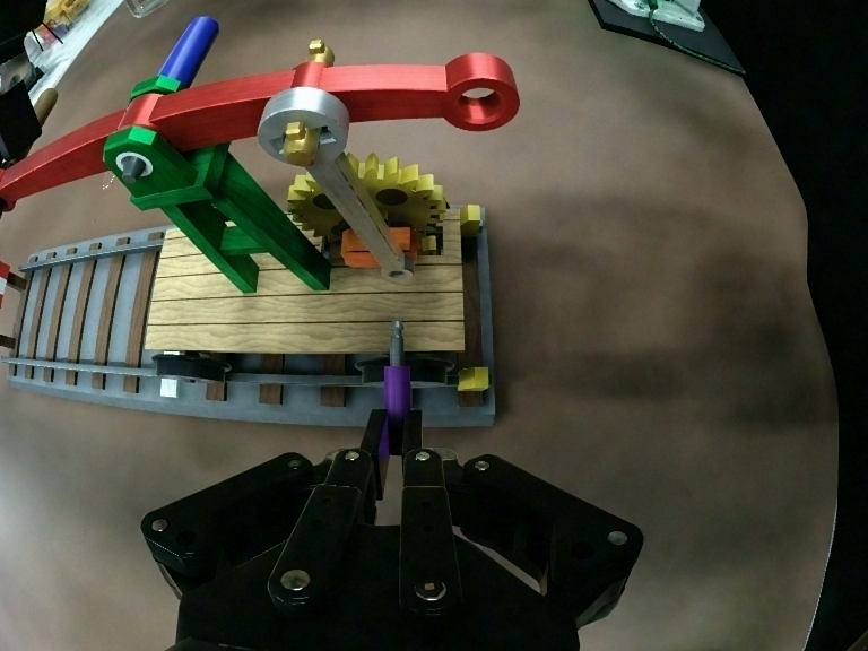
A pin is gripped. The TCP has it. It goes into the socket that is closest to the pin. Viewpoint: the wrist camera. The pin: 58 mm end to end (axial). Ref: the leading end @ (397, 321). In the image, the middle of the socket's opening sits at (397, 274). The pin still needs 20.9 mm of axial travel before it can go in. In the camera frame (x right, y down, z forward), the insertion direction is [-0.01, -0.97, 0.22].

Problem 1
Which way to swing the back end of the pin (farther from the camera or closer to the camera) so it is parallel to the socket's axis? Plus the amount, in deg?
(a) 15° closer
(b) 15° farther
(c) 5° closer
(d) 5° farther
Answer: c
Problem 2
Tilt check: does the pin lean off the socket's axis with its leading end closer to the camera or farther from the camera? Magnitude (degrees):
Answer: Closer, 5°
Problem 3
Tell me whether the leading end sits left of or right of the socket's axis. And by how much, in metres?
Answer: Right, 0.0001 m
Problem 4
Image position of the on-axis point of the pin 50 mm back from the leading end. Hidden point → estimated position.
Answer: (398, 436)
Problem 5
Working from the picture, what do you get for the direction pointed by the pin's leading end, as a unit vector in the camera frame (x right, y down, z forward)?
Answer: [-0.01, -0.99, 0.13]
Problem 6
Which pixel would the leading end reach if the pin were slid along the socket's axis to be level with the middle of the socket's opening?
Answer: (397, 276)
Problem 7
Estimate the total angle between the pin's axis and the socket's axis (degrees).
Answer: 5°
